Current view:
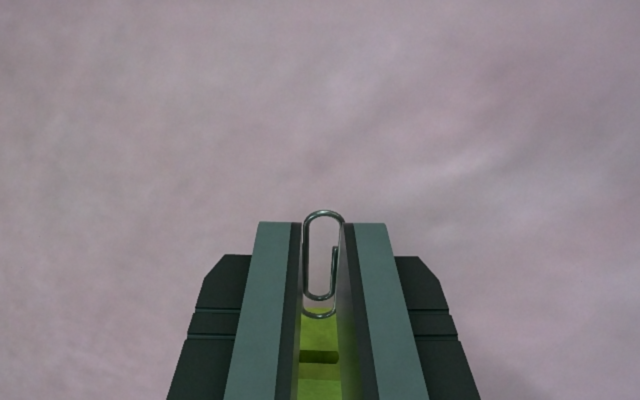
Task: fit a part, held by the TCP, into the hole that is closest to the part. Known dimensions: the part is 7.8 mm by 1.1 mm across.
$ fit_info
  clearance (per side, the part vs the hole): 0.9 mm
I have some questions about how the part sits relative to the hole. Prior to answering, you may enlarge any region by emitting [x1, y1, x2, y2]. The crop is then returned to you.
[190, 180, 410, 400]
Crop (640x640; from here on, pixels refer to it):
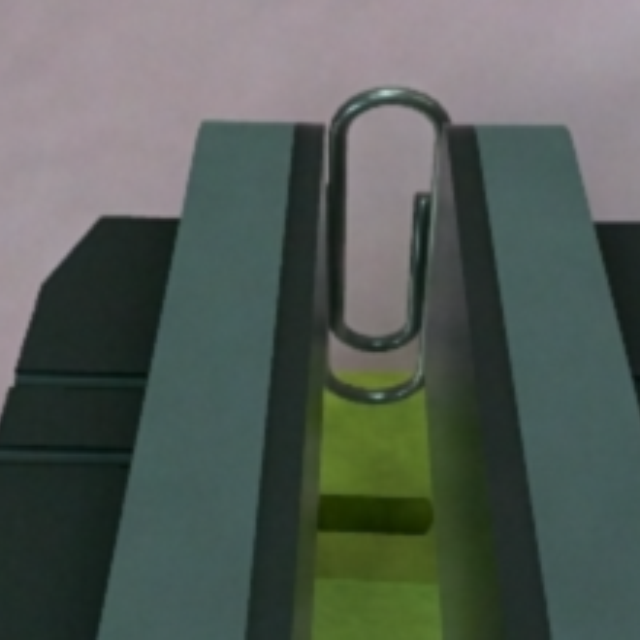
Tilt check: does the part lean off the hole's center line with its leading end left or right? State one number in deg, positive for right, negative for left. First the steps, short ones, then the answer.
Leading end at (372, 401)
20 mm back along its center line: (380, 198)
If it were straight, that would be at (303, 200)
The difference has a component of 72.6 px right
At about 17.28 px/mm, that's 72.6 / 17.28 = 4.2 mm
Its back end leans asin(4.2 / 20) = 12° that way, so its leading end points left
Answer: -12
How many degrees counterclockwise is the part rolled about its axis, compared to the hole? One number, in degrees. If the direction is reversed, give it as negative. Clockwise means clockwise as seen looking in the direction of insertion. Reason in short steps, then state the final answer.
Across its leading end, its midline runs from (328, 400) to (415, 402)
Matched to the hole, that would run from (328, 395) to (415, 407)
So it's rolled about 9° counterclockwise
Answer: 9
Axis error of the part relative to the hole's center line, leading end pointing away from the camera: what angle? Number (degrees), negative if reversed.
5
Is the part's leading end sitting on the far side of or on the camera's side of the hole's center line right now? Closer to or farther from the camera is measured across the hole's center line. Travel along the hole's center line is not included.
Far side
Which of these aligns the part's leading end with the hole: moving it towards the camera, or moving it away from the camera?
Towards
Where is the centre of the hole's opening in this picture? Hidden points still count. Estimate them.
(367, 514)
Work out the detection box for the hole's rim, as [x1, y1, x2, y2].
[303, 494, 433, 535]
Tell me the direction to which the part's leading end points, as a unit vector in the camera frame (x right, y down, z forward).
[-0.03, 0.77, 0.64]
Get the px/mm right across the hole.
14.1
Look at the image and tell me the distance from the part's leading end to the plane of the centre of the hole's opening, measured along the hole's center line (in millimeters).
9.3 mm
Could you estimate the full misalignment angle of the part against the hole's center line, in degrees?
13°
